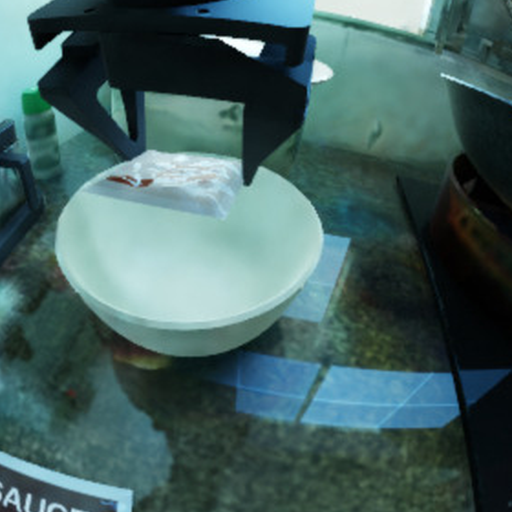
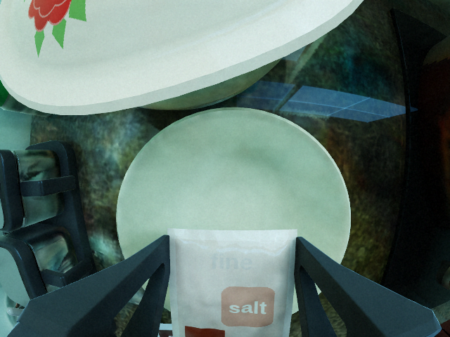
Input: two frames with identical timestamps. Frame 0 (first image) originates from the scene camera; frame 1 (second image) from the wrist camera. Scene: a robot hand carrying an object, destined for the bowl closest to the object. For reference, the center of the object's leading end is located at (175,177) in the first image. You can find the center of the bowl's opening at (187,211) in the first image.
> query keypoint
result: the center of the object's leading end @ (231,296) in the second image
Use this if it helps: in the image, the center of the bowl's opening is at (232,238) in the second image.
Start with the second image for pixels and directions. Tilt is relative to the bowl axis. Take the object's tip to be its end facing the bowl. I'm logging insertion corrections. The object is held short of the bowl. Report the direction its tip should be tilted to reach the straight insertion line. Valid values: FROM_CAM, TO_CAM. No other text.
TO_CAM
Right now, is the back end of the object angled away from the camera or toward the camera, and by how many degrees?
Toward the camera, 11 degrees
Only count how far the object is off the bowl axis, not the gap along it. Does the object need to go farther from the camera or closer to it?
Closer to the camera, by 19.6 mm.
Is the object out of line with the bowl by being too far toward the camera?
No
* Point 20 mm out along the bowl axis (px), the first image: (187,181)
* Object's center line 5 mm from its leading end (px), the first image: (175,167)
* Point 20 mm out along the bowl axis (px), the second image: (231,252)
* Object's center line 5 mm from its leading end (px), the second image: (231,300)
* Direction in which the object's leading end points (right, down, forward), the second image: [0.05, 0.13, 0.99]
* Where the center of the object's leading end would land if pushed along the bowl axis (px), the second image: (232,266)
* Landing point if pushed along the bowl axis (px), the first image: (177,231)
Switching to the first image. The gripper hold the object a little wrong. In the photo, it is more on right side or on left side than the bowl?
Left side
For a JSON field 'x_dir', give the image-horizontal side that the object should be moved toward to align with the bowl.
right
